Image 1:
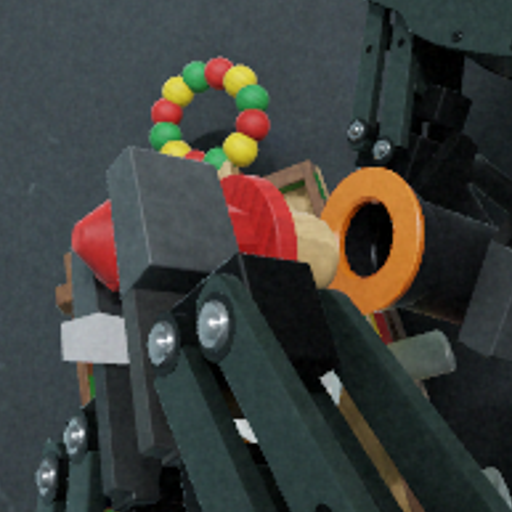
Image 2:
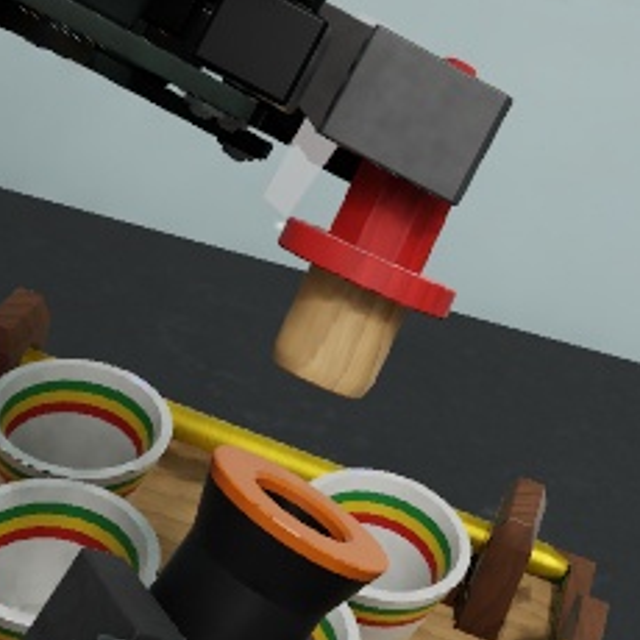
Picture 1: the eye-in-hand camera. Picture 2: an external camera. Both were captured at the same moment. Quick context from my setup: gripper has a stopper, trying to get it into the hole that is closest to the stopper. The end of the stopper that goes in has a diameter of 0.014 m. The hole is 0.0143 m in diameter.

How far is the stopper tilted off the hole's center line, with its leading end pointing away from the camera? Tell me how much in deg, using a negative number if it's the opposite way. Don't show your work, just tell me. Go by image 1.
5
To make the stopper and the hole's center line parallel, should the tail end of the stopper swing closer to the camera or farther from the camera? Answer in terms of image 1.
farther
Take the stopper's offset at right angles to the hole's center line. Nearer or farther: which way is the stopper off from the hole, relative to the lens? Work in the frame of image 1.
Nearer
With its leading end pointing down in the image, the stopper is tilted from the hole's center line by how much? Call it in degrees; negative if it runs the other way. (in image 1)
-9
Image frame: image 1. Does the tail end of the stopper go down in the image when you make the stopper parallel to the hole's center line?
no
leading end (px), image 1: (313, 255)
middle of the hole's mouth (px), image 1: (362, 237)
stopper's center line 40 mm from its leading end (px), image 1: (110, 240)
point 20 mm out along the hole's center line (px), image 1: (278, 210)
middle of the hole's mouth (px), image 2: (303, 506)
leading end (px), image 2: (316, 379)
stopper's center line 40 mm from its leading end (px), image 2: (444, 100)
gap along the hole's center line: 15 mm
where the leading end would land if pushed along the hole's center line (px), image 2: (250, 474)
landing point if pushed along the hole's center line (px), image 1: (378, 274)
